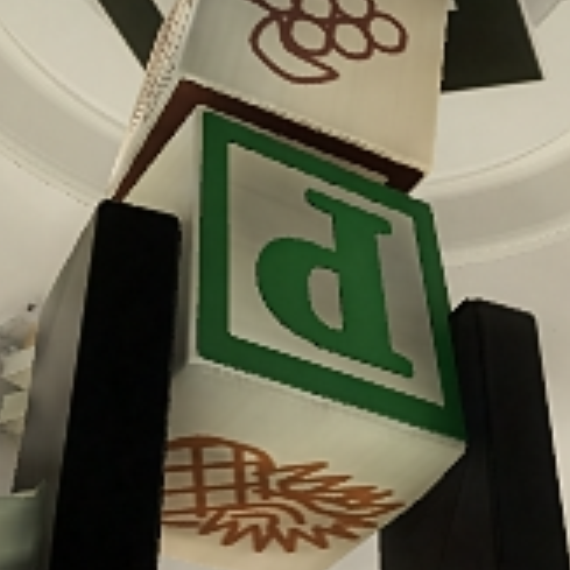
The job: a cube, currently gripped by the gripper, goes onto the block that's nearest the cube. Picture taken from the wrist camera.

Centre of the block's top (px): [257, 193]
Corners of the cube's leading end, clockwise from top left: [198, 101], [435, 202], [289, 345], [65, 270]
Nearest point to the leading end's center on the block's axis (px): [248, 235]
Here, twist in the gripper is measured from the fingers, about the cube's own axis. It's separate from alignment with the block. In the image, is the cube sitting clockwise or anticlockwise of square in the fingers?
clockwise
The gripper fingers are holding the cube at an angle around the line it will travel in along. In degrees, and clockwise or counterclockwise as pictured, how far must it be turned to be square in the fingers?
9 degrees, counterclockwise
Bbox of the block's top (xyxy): [97, 71, 436, 290]
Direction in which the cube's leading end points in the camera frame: [-0.07, -0.63, 0.77]
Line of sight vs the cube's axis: 49°
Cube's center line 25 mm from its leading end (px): [252, 445]
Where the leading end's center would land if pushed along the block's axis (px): [257, 194]
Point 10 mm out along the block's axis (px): [240, 269]
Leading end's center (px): [248, 236]
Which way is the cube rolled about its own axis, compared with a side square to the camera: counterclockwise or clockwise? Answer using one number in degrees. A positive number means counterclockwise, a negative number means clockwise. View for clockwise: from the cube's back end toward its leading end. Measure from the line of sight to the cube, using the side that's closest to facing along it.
-32
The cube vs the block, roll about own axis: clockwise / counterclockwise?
Clockwise
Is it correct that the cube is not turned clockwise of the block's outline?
No
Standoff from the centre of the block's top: 6 mm
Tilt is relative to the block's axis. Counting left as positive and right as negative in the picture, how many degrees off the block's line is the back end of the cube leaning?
-10°
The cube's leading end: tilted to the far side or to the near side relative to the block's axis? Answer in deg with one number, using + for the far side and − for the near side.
10
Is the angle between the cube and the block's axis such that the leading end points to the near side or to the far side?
Far side
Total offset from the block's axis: 0 mm
